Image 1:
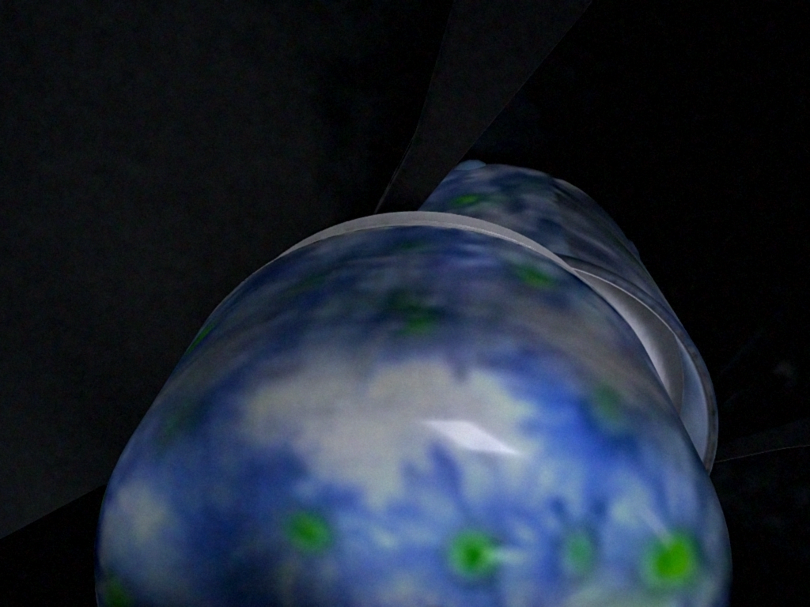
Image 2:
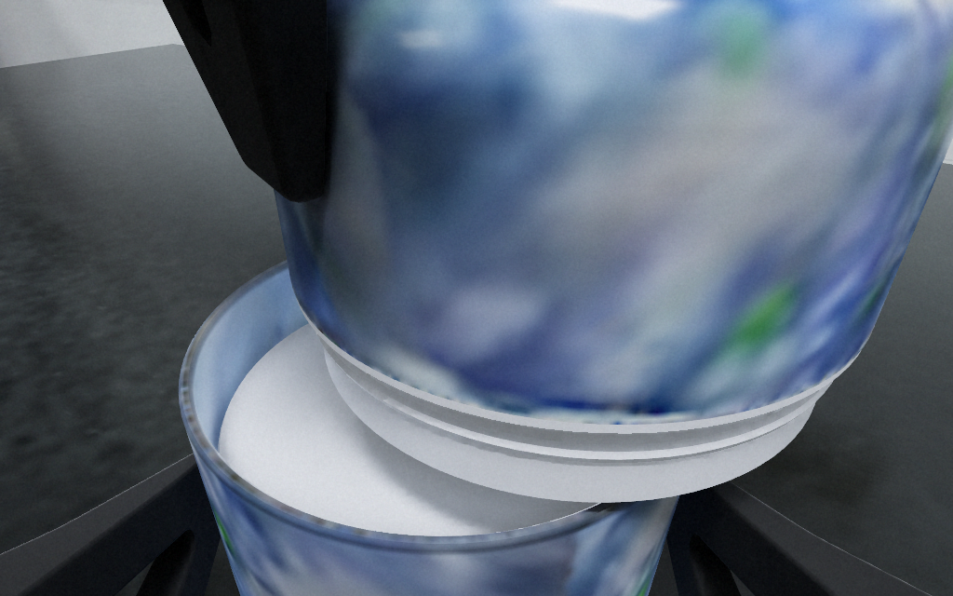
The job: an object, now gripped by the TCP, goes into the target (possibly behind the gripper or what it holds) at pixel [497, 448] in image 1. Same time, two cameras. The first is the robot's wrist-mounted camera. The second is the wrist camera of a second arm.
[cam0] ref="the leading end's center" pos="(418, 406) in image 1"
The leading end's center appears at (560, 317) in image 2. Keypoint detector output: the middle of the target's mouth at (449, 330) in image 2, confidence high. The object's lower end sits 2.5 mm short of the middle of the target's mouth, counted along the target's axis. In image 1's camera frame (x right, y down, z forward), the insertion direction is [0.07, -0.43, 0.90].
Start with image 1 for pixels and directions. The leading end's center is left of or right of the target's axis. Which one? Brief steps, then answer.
Leading end at (418, 406), target at (497, 448)
Gap along the axis ≈ 2.5 mm
Pushed straight in, it lands at (419, 399)
Its miss has a component of 78.3 px left
Scale that way ≈ 4.91 px/mm
Offset = 78.3 / 4.91 = 15.9 mm
Answer: Left

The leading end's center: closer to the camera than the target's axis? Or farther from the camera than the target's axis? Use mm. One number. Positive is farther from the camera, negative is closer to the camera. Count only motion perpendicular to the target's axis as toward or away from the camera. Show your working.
Image 1: leading end at (418, 406), target at (497, 448)
Image 2: leading end at (560, 317), target at (449, 330)
Let g be the gap along the axis, d the offset away from image 1's camera, and s the offset to the right in image 1
s ≈ -15.9 mm
In image 1 it looks -9.0 mm out along the axis: 0.59 g + 0.8 d + 0.07 s = -9.0
In image 2 it looks 2.3 mm out along the axis: 0.82 g + 0.45 d - 0.34 s = 2.3
Solving: g = 2.7 mm, d = -11.9 mm
Answer: -11.9

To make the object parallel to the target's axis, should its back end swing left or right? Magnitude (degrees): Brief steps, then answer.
Leading end at (418, 406)
30 mm back along its center line: (413, 511)
If it were straight, that would be at (409, 509)
The difference has a component of 3.6 px right
At about 6.17 px/mm, that's 3.6 / 6.17 = 0.6 mm
Its back end leans asin(0.6 / 30) = 1° that way, so its leading end points left
Answer: 1° left

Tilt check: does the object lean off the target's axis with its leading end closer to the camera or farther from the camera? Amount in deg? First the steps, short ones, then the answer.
If it were straight, the object would be seen about 33° from end-on
It's seen about 34° from end-on
Its back end leans 34 - 33 = 1° farther from the camera, so its leading end points closer to the camera
Answer: 1° closer
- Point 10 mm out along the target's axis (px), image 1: (500, 479)
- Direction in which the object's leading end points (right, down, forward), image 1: [0.05, -0.44, 0.90]
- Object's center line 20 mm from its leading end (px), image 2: (569, 212)
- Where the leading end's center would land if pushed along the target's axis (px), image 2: (559, 328)

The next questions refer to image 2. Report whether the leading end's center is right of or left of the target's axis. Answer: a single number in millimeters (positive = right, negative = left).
19.6

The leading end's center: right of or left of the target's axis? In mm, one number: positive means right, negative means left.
19.6

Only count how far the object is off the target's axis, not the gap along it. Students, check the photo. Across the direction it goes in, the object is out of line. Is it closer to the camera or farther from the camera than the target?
Farther

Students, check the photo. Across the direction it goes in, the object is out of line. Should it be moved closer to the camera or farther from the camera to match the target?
Closer
